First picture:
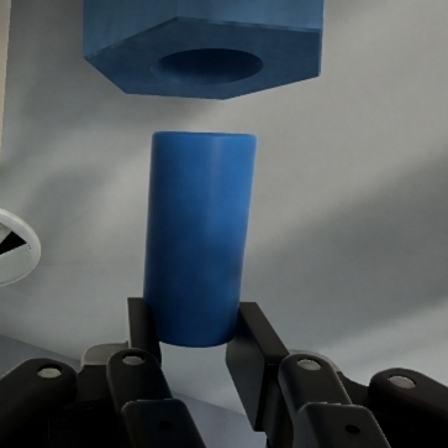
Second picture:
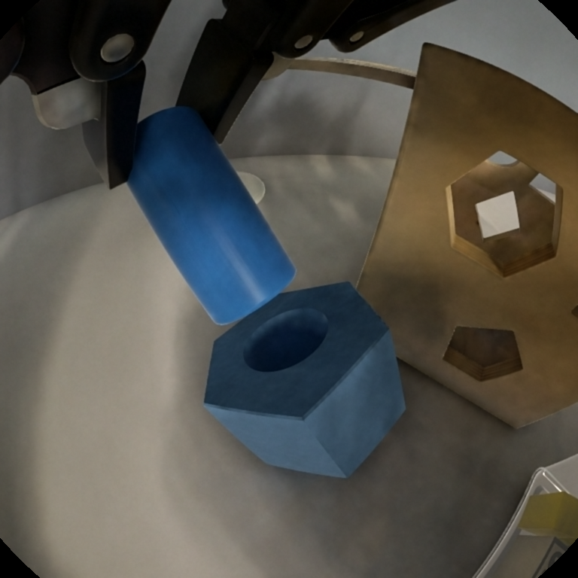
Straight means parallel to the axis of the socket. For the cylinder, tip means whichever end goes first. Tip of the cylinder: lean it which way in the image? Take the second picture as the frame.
Left
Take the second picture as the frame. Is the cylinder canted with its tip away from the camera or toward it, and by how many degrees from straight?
Tip toward the camera, 11°
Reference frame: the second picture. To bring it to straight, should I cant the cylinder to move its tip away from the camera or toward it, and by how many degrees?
Tip away from the camera, 11°
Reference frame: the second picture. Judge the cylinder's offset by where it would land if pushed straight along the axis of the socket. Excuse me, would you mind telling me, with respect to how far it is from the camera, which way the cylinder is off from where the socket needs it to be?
Too far from the camera
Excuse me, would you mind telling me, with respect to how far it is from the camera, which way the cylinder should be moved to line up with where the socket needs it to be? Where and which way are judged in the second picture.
Nearer the camera
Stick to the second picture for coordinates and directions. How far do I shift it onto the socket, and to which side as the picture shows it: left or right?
2 mm to the right
